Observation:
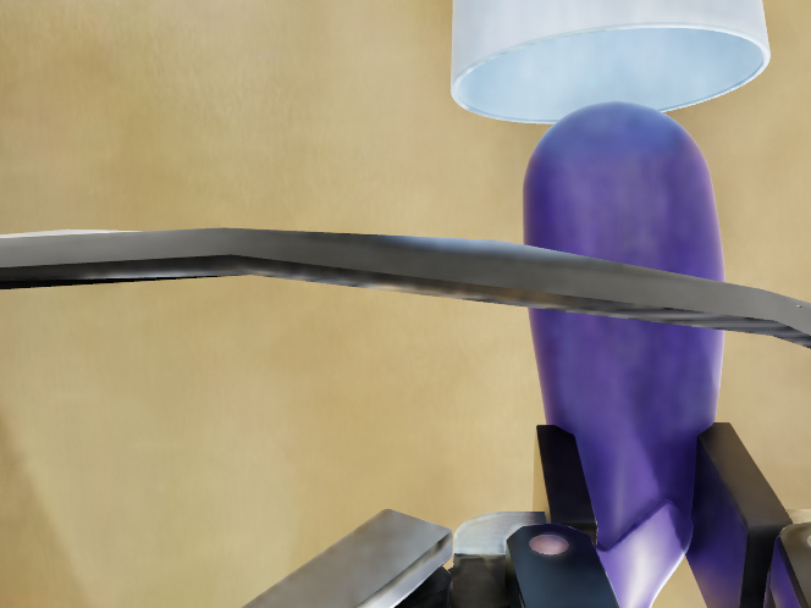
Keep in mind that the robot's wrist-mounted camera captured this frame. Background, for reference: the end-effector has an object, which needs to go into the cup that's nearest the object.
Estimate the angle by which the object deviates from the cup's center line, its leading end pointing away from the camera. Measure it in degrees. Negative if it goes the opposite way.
4
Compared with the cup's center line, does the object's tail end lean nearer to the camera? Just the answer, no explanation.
Yes
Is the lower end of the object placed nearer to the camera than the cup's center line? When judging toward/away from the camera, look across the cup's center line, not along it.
No
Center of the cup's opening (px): x=607, y=81
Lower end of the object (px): x=607, y=105
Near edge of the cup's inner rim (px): x=604, y=31
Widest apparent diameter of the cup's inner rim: 306 px
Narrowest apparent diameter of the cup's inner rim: 87 px
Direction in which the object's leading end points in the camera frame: [-0.07, -1.00, 0.03]
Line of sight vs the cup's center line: 74°
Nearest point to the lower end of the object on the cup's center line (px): x=607, y=93
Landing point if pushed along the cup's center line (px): x=606, y=94
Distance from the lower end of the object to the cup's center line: 7 mm
